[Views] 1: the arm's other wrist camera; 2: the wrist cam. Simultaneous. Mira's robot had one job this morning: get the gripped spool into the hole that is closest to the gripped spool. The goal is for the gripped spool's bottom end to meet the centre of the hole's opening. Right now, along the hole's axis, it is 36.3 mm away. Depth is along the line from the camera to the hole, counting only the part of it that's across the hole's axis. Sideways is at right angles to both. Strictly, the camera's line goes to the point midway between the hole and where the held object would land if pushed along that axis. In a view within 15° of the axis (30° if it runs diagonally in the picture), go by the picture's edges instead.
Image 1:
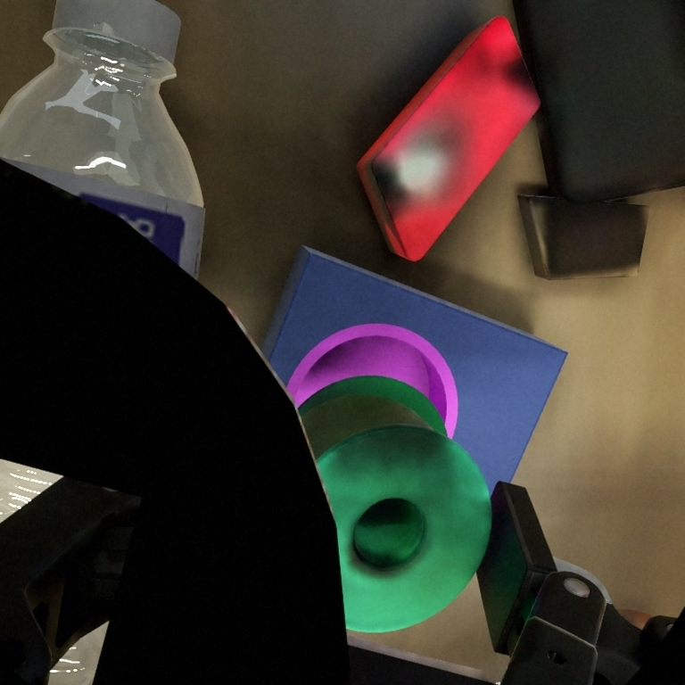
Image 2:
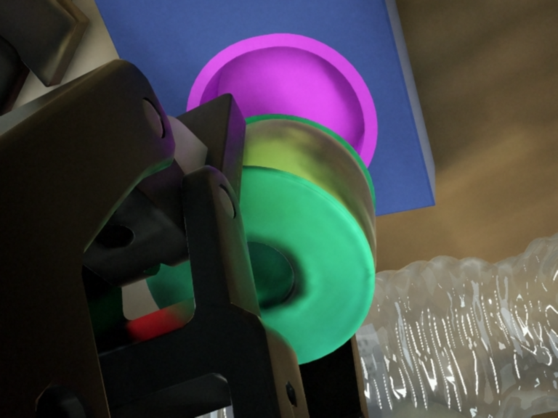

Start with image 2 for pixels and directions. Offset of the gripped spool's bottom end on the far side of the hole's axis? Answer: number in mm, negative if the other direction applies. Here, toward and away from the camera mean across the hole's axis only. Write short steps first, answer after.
Image 2: leading end at (277, 203), hole at (279, 128)
Image 1: leading end at (362, 463), hole at (369, 415)
Let g be the gap along the axis, d the offset away from image 2's camera, and s the offset to the right in image 2
s ≈ 8.5 mm
In image 2 it looks 17.2 mm out along the axis: 0.43 g + 0.9 d - 0.05 s = 17.2
In image 1 it looks 9.8 mm out along the axis: 0.34 g - 0.94 d - 0.04 s = 9.8
Solving: g = 36.2 mm, d = 2.3 mm
=> 2.3

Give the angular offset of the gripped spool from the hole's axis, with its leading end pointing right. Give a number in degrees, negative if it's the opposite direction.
-1

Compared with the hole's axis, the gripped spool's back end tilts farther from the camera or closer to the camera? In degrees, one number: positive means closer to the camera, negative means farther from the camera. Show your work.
If it were straight, the gripped spool would be seen about 31° from end-on
It's seen about 27° from end-on
Its back end leans 31 - 27 = 4° closer to the camera, so its leading end points farther from the camera
=> 4
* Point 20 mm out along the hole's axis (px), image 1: (382, 435)
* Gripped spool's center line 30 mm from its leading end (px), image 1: (386, 518)
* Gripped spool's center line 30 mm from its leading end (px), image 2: (255, 262)
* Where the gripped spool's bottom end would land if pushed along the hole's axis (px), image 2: (301, 146)
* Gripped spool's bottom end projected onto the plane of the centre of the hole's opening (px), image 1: (342, 422)
